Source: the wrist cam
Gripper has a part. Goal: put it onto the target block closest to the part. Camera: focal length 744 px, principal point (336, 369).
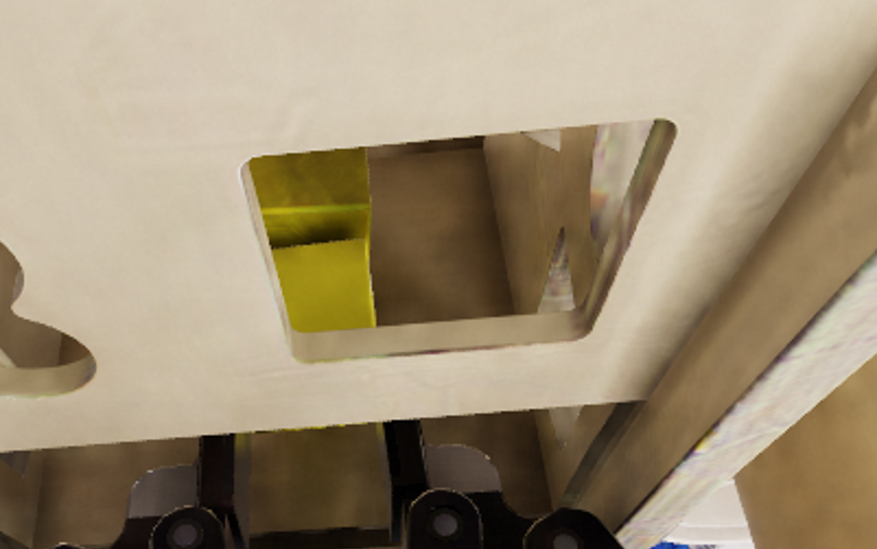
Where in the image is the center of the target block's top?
(303, 254)
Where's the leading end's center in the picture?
(304, 285)
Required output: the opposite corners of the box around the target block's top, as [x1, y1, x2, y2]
[227, 206, 372, 294]
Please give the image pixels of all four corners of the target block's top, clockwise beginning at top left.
(227, 213), (372, 206), (369, 288), (244, 294)
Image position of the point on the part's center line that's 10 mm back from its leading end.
(306, 324)
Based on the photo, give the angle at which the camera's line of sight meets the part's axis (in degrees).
54.9
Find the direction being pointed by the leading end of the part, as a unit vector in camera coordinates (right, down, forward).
[-0.06, -0.88, 0.48]
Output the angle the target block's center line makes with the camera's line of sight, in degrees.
53.0
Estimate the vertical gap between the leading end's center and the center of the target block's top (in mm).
5.6
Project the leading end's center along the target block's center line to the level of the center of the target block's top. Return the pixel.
(303, 265)
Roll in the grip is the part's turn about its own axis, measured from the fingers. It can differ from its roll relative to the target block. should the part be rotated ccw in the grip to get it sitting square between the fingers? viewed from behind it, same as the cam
no
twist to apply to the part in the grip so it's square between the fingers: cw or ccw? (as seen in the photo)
cw
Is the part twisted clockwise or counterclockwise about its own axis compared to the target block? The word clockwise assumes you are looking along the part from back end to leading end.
Counterclockwise
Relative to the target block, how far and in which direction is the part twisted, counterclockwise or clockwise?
It's twisted 5.8° counterclockwise.
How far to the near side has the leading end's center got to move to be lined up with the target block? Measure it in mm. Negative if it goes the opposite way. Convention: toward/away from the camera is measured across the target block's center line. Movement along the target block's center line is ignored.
+4.0
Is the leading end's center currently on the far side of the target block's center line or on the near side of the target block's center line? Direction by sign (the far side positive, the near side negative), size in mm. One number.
+4.0
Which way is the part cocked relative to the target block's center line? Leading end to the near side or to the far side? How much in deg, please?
0.5° to the far side
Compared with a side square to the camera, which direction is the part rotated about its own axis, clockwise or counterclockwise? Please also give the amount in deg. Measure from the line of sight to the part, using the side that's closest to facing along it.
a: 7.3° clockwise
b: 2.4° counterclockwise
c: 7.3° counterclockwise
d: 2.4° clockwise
c
